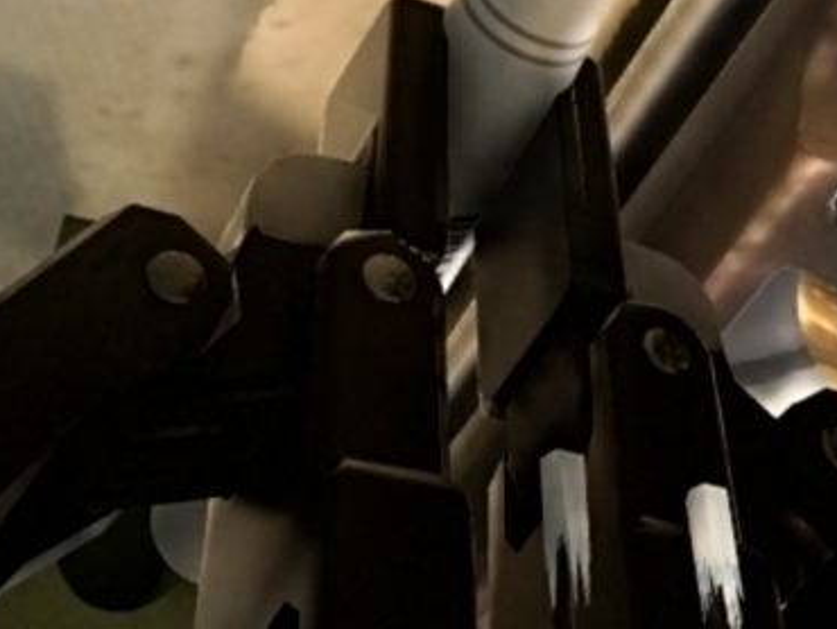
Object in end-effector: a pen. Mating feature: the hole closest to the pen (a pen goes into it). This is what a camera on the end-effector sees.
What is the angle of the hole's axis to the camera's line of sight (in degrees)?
11 degrees

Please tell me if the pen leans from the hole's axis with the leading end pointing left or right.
left

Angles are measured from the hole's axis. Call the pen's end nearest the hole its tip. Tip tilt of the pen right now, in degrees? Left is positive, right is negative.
+6°

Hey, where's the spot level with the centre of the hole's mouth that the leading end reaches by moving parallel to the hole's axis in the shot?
(204, 530)

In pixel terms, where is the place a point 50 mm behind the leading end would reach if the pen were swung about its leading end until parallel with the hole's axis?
(318, 469)

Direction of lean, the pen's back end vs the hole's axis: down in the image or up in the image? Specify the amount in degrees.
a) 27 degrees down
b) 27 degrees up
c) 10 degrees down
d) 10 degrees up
b

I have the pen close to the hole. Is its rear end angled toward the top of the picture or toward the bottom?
Top

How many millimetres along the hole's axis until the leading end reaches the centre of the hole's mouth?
Hard to tell from nearly end-on: about 0 to 17 mm. A side view would settle it.

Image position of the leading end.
(215, 524)

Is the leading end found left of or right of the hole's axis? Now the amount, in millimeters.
right, 10 mm

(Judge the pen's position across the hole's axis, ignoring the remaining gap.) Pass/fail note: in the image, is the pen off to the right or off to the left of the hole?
Off to the right

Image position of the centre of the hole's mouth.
(129, 531)
